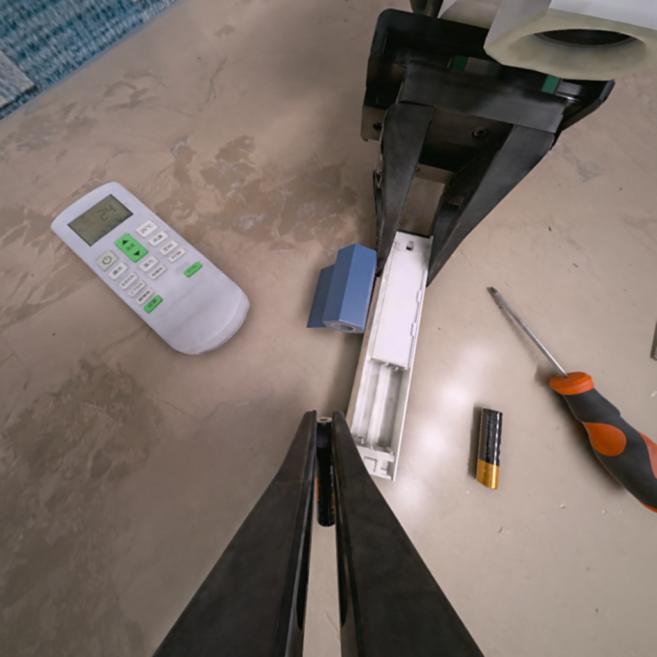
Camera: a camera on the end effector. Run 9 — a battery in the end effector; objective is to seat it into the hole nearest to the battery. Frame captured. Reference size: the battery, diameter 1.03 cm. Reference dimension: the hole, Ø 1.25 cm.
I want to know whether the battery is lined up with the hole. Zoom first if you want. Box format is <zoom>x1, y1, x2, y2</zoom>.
<zoom>240, 210, 510, 480</zoom>
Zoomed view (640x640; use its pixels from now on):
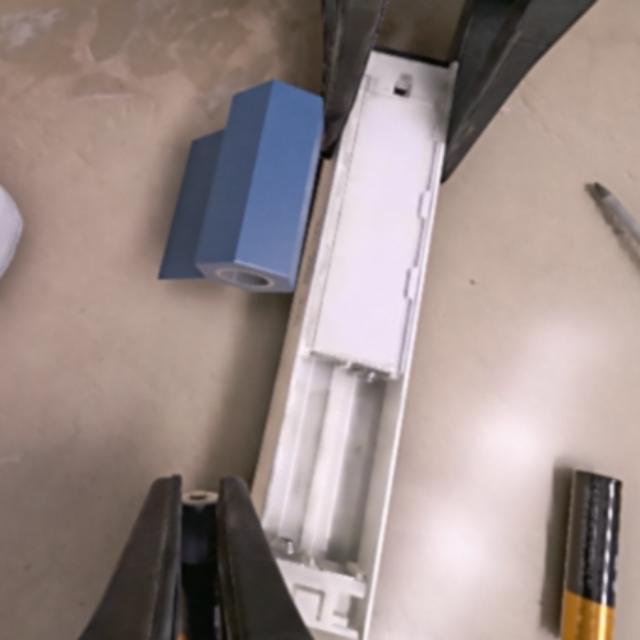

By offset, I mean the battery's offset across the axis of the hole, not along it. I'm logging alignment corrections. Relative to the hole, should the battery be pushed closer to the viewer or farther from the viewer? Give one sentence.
It should be pushed farther from the viewer.

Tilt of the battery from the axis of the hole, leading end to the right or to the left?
Left

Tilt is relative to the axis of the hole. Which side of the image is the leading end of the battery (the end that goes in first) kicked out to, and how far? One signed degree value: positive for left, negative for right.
15°

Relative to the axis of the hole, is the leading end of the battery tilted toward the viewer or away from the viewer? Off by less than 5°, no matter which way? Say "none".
none

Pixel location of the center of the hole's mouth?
[244, 278]

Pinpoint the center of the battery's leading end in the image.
[198, 492]

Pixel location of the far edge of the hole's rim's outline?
[243, 284]

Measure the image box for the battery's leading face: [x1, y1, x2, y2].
[174, 487, 221, 498]

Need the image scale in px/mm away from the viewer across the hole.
1.0

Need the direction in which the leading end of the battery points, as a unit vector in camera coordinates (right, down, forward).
[-0.04, -0.98, 0.20]

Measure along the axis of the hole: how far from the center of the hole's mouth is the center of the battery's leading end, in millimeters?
49.6 mm

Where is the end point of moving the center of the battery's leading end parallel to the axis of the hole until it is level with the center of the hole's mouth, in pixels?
[244, 273]
